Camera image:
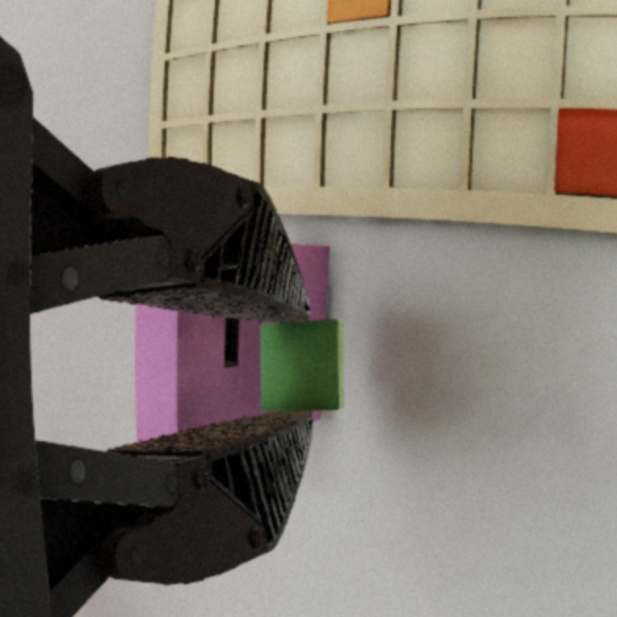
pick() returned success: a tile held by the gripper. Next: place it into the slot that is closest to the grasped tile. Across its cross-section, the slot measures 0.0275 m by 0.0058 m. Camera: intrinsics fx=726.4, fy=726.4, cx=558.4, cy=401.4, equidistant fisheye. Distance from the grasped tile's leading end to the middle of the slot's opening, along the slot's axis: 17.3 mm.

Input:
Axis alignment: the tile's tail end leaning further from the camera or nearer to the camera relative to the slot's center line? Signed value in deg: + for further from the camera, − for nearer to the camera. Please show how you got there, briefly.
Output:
If it were straight, the tile would be seen about 49° from end-on
It's seen about 60° from end-on
Its tail end leans 60 - 49 = 11° further from the camera, so its leading end points nearer to the camera
Answer: 11
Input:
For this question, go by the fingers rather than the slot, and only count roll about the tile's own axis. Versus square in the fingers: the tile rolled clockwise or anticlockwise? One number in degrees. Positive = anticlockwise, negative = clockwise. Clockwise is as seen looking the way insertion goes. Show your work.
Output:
Across its leading end, its midline runs from (263, 324) to (264, 411)
Square in the fingers, that would run from (262, 324) to (265, 411)
So it's rolled about 2° clockwise
Answer: -2
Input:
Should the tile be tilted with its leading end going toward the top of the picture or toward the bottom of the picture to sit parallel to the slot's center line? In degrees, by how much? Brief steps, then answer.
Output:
Leading end at (263, 367)
20 mm back along its center line: (324, 365)
If it were straight, that would be at (316, 376)
The difference has a component of 12.3 px toward the top of the picture
At about 3.59 px/mm, that's 12.3 / 3.59 = 3.4 mm
Its tail end leans asin(3.4 / 20) = 10° that way, so its leading end points toward the bottom of the picture
Answer: 10° up
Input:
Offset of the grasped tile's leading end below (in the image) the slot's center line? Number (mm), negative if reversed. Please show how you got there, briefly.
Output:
Leading end at (263, 367), slot at (232, 318)
Gap along the axis ≈ 17.3 mm
Pushed straight in, it lands at (222, 360)
Its miss has a component of 42.5 px toward the bottom of the picture
Scale that way ≈ 3.28 px/mm
Offset = 42.5 / 3.28 = 13.0 mm
Answer: 13.0
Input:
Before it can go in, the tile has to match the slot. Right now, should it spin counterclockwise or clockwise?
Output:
counterclockwise
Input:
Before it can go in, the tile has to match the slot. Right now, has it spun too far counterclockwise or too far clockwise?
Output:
clockwise
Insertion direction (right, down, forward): [-0.94, -0.15, 0.30]
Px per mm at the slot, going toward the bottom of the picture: 3.3
